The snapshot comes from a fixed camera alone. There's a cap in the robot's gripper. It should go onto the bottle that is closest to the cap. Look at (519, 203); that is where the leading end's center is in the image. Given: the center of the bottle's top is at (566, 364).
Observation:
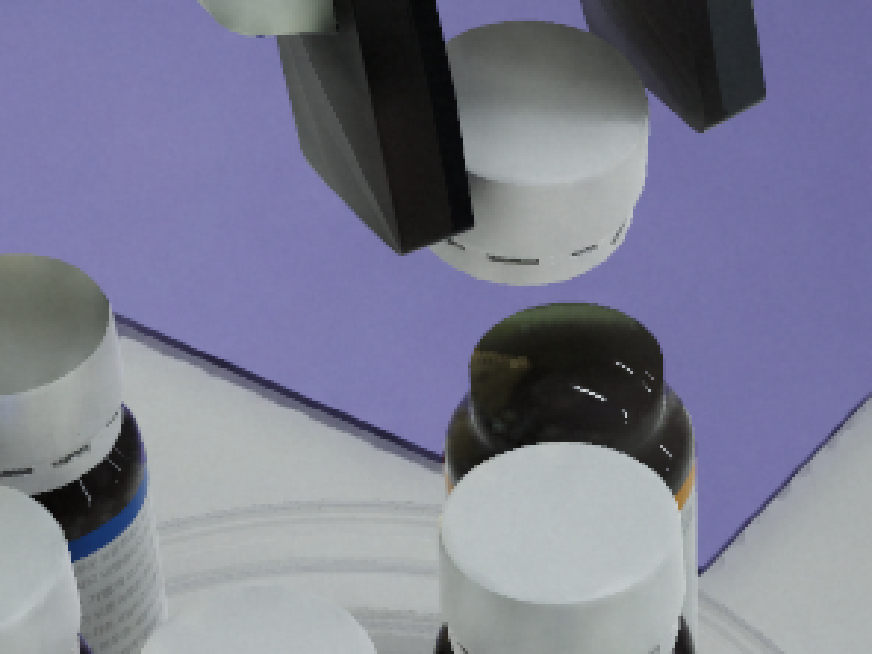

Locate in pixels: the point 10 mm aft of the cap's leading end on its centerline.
(527, 127)

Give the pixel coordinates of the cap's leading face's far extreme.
(518, 122)

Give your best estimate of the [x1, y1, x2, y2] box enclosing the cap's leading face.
[407, 123, 633, 286]

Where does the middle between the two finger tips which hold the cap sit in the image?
(523, 136)

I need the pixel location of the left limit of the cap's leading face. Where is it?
(406, 202)

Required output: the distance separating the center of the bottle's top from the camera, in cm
39.2 cm

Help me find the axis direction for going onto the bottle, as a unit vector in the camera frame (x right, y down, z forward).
[0.13, 0.71, 0.69]

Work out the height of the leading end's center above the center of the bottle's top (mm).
18.4

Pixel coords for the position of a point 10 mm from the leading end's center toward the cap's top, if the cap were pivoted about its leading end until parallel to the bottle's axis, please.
(516, 117)

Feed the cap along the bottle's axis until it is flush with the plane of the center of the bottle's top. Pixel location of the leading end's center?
(526, 353)

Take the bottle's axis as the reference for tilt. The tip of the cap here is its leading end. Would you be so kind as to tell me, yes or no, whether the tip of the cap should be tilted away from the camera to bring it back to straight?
No

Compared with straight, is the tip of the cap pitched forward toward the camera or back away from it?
The tip is pitched back away from the camera.

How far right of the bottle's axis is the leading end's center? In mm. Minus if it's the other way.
-3.7

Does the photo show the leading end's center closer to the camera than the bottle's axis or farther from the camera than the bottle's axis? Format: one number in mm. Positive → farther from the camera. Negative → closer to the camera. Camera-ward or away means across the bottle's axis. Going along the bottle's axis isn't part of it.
1.9

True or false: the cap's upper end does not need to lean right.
true

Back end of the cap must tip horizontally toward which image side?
Left
